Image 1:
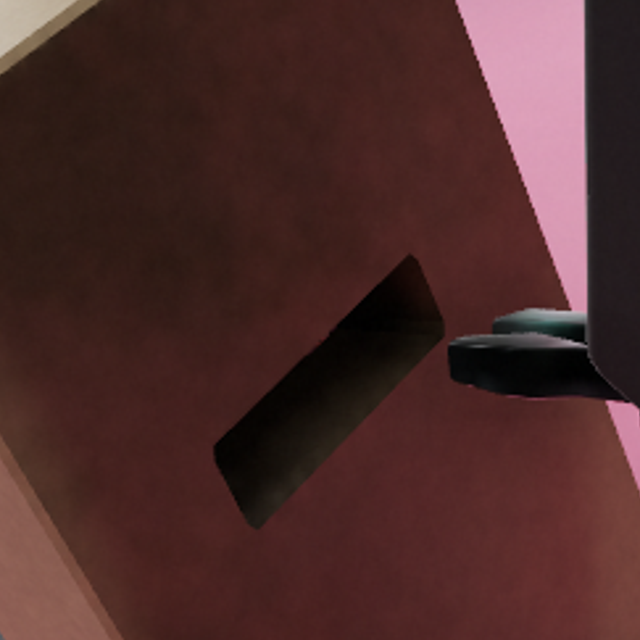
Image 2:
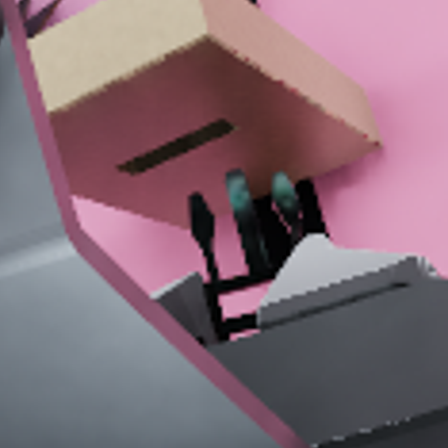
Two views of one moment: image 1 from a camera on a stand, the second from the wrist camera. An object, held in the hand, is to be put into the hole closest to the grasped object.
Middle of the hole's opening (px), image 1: (336, 387)
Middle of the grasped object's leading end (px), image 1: (505, 334)
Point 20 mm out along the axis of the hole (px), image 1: (546, 408)
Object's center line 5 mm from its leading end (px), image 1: (557, 338)
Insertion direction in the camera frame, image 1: [-0.72, -0.12, 0.69]
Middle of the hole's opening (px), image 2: (176, 148)
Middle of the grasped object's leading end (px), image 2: (233, 172)
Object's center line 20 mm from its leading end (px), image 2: (259, 270)
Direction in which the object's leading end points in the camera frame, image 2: [-0.26, -0.88, 0.39]
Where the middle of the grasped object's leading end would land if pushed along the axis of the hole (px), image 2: (222, 130)
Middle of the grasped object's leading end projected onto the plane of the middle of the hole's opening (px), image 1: (416, 328)

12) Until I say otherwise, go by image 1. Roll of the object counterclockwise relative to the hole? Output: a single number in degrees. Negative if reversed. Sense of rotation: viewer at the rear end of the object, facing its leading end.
-24

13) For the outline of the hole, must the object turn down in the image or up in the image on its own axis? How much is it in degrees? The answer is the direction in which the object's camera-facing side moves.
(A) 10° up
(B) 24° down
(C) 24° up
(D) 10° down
B

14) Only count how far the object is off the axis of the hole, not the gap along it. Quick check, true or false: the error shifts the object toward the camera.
False

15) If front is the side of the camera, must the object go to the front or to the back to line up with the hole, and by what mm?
To the front, 8.6 mm.

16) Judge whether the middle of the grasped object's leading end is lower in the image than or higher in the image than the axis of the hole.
Higher

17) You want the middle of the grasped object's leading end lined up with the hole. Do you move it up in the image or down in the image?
Down

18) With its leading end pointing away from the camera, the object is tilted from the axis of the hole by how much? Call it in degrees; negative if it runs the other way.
1

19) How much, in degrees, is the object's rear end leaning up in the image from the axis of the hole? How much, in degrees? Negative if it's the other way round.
-1
